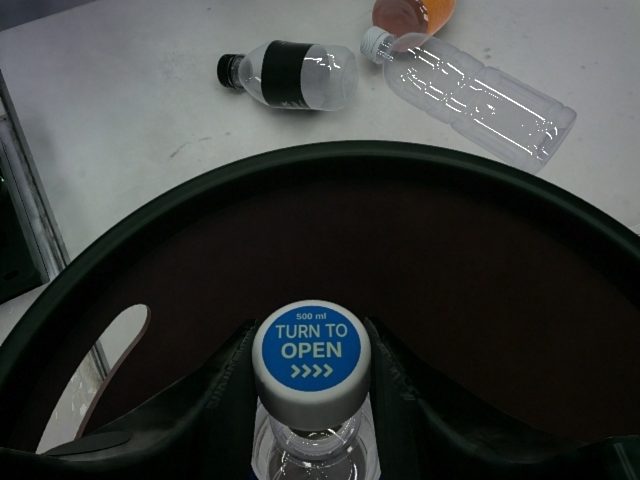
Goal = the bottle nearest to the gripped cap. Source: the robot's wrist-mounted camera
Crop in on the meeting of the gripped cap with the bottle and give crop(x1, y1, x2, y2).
crop(200, 290, 390, 480)
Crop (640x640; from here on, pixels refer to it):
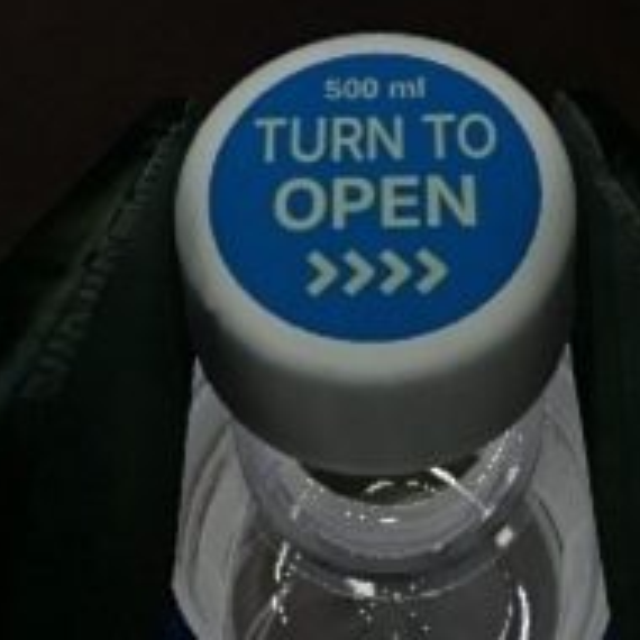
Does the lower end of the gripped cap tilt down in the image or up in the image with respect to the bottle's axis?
Down
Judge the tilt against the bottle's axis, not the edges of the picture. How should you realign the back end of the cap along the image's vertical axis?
Tilt it down
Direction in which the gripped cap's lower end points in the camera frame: [0.02, 0.69, 0.72]
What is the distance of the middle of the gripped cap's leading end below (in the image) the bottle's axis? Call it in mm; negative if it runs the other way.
-2
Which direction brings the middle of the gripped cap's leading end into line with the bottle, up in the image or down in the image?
Down
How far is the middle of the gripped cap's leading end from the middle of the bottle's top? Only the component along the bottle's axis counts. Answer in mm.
Hard to tell when looking along the axis: roughly 13 to 31 mm. A side view would settle it.
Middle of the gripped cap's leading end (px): (380,288)
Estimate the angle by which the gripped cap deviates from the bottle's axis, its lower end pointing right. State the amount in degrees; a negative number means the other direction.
1
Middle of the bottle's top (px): (387,378)
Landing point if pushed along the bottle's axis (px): (385,353)
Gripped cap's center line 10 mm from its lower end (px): (376,222)
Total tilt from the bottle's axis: 14°
